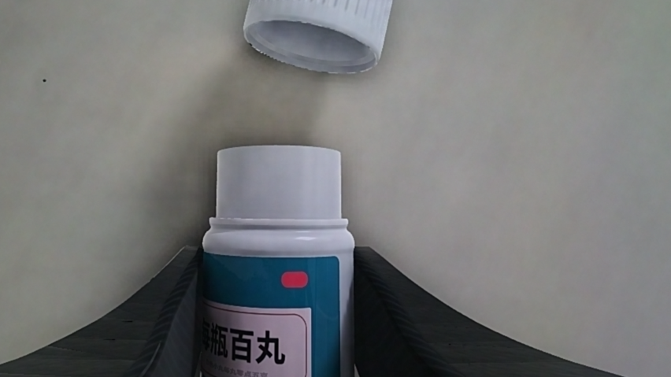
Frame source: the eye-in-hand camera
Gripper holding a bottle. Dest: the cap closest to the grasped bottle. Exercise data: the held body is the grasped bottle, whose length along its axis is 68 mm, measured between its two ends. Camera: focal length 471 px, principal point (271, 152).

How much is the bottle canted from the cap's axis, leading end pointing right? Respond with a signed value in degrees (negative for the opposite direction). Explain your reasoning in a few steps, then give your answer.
Leading end at (278, 153)
50 mm back along its center line: (277, 363)
If it were straight, that would be at (231, 356)
The difference has a component of 46.5 px right
At about 4.22 px/mm, that's 46.5 / 4.22 = 11.0 mm
Its tail end leans asin(11.0 / 50) = 13° that way, so its leading end points left
=> -13
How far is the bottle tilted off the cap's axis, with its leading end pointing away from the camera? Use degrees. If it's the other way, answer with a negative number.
+1
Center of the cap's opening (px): (309, 49)
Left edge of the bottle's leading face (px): (218, 153)
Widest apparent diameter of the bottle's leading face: 123 px
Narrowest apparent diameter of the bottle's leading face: 15 px
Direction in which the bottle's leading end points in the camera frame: [0.01, -0.99, 0.13]
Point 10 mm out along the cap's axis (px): (301, 86)
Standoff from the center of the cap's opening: 28.0 mm
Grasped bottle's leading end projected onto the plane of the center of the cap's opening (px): (303, 48)
